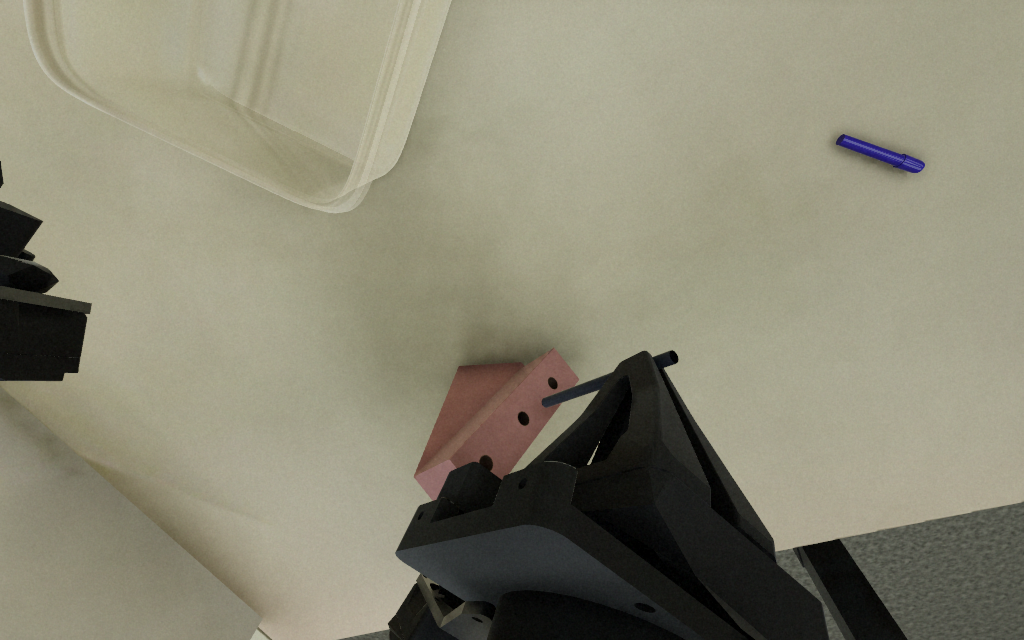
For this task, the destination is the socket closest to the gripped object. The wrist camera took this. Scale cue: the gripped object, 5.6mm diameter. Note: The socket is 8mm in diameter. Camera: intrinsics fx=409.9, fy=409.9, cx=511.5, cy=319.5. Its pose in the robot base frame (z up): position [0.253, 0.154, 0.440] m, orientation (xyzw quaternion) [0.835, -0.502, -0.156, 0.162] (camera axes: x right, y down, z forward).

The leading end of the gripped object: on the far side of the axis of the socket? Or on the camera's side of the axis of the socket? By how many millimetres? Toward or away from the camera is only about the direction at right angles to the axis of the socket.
3.7 mm to the camera's side
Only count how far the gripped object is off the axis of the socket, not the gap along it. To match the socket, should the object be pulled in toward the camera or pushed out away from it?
Pushed out
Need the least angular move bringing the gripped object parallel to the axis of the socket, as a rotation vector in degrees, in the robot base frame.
[2, 7, 1]
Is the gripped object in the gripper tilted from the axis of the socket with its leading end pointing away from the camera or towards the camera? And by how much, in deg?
6 degrees away
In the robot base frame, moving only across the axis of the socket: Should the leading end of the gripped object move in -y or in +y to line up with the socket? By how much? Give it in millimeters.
4.0 mm -y
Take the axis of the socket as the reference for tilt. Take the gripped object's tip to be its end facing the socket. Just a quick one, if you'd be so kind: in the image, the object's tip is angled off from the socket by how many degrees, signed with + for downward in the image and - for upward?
-5°
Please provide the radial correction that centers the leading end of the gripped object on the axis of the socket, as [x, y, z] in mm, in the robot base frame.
[-0.4, -4.0, -1.7]
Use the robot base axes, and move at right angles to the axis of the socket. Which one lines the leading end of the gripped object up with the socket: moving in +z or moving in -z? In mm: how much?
1.7 mm -z
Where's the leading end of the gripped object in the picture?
[545, 402]
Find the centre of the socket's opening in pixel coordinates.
[523, 418]
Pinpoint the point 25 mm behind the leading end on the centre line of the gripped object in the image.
[576, 391]
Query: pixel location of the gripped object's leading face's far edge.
[548, 401]
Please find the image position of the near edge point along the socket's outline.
[518, 420]
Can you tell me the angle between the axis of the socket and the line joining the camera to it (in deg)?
42
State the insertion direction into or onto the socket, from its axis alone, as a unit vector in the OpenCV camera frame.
[-0.59, 0.46, 0.66]
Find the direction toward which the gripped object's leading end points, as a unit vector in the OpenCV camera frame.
[-0.55, 0.37, 0.75]
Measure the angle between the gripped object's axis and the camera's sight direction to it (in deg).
40
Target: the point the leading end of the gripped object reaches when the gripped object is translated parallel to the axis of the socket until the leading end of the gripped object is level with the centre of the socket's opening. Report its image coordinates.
[517, 417]
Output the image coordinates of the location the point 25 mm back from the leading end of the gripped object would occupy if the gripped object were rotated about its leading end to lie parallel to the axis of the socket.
[577, 386]
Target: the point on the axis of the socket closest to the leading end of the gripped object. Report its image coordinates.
[551, 404]
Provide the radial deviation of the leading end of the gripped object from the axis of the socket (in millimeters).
4.4
